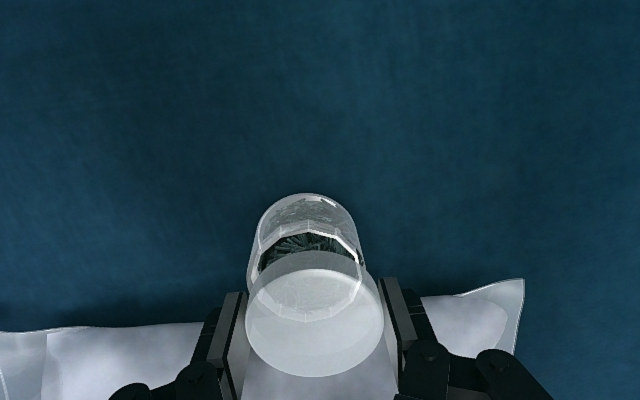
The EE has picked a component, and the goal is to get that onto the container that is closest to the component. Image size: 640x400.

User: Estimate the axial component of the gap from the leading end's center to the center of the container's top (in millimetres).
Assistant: 10.7 mm
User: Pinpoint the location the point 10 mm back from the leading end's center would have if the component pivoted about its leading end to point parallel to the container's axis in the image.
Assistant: (314, 323)
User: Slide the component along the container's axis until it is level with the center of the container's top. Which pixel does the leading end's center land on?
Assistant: (313, 290)
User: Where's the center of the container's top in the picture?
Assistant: (306, 278)
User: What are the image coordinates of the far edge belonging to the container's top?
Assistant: (308, 322)
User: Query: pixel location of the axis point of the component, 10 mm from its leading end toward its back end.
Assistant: (314, 323)
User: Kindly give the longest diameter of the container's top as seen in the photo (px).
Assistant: 109 px
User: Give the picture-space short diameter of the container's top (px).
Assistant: 90 px
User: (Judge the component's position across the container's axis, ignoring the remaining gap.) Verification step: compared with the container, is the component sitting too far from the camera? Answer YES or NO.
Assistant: YES
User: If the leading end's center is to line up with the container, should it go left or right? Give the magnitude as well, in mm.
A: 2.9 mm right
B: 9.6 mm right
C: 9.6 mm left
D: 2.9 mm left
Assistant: D
